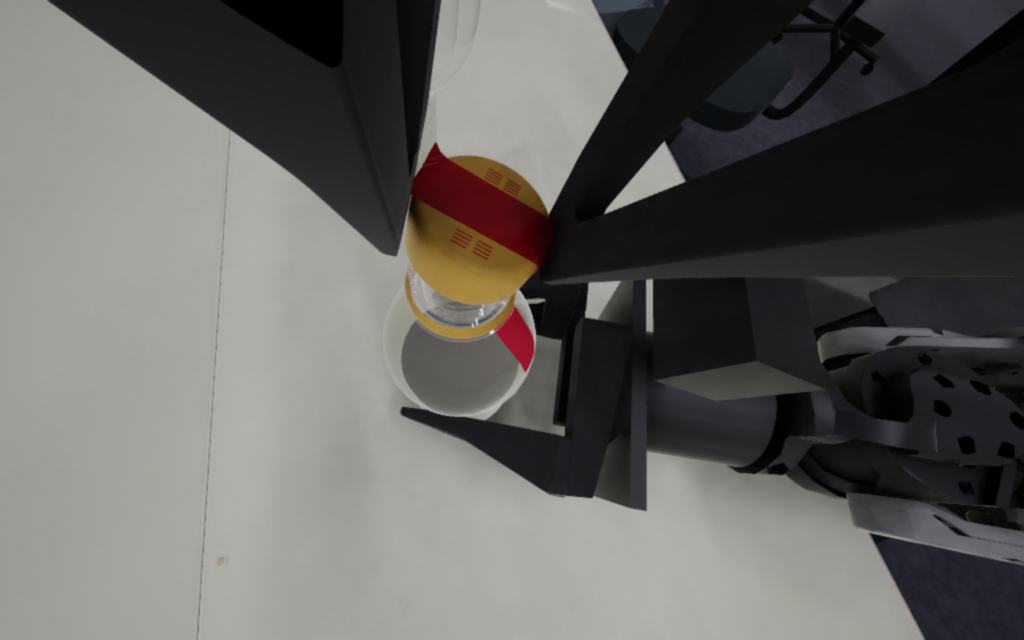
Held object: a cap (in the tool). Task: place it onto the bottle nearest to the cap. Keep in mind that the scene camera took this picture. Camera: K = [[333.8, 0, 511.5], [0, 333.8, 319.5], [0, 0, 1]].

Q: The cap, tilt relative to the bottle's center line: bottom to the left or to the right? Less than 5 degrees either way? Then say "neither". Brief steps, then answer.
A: Bottom at (471, 245)
10 mm back along its center line: (484, 220)
If it were straight, that would be at (473, 216)
The difference has a component of 10.7 px to the right
At about 4.93 px/mm, that's 10.7 / 4.93 = 2.2 mm
Its back end leans asin(2.2 / 10) = 13° that way, so its bottom points to the left
Answer: left
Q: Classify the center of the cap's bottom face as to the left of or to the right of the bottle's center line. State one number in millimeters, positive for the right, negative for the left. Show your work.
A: Bottom at (471, 245), bottle at (462, 258)
Gap along the axis ≈ 5.5 mm
Pushed straight on, it lands at (471, 258)
Its miss has a component of 8.9 px to the right
Scale that way ≈ 4.11 px/mm
Offset = 8.9 / 4.11 = 2.2 mm
Answer: 2.2
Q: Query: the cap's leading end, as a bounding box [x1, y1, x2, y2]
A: [404, 191, 530, 305]
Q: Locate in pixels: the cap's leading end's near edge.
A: (468, 304)
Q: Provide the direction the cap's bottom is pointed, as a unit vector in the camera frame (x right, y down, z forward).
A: [-0.36, 0.32, 0.88]
